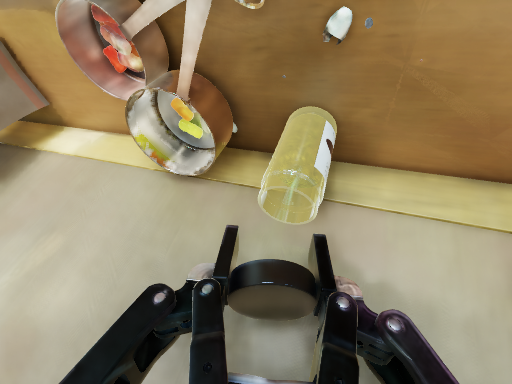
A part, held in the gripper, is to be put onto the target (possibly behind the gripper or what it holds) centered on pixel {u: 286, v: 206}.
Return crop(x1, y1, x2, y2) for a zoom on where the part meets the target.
crop(170, 120, 370, 320)
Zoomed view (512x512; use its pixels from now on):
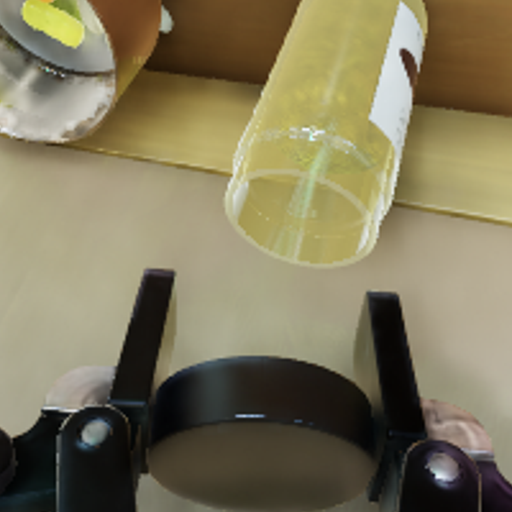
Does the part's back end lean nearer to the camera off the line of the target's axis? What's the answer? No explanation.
Yes
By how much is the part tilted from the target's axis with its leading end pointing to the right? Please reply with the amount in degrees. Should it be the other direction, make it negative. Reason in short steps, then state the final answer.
Leading end at [260, 413]
10 mm back along its center line: [259, 462]
If it were straight, that would be at [246, 462]
The difference has a component of 13.3 px to the right
At about 5.3 px/mm, that's 13.3 / 5.3 = 2.5 mm
Its back end leans asin(2.5 / 10) = 14° that way, so its leading end points to the left
Answer: -14
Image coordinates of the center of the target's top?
[297, 221]
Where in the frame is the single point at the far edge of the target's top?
[286, 261]
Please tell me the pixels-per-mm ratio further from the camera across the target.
2.4
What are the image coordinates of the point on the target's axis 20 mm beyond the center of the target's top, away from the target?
[276, 289]
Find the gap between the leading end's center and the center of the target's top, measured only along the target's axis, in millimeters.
47.5 mm
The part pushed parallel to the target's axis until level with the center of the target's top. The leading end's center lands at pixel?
[314, 230]
